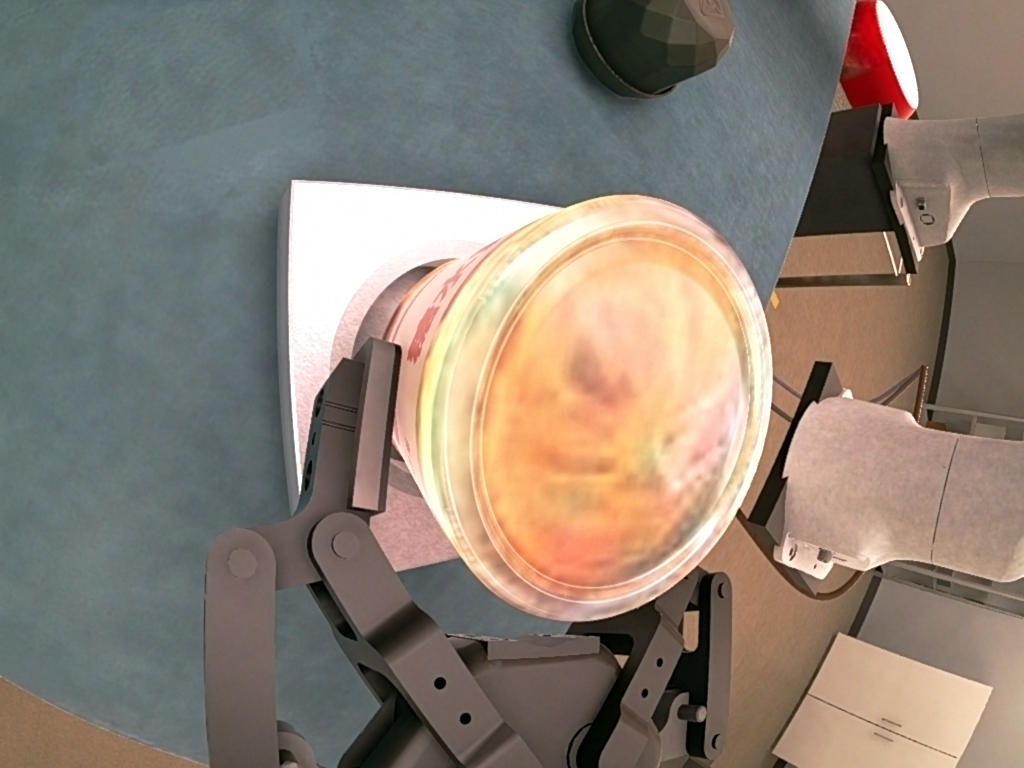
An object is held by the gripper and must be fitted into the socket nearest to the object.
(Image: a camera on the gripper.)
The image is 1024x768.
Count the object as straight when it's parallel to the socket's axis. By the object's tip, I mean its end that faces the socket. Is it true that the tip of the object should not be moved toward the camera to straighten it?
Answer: No
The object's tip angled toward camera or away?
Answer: away
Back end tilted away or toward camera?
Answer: toward
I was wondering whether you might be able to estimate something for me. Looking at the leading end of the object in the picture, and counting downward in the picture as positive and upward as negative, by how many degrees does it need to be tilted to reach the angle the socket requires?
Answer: +3°
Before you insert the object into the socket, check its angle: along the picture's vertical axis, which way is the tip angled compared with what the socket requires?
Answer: Up
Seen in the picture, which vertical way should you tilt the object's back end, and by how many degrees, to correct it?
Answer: Up, 3°
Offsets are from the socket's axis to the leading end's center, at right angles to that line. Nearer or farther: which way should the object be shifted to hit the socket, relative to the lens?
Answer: Farther
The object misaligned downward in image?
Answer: No
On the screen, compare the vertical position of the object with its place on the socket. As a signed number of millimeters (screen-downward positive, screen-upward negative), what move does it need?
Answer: +1 mm
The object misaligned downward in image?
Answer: No
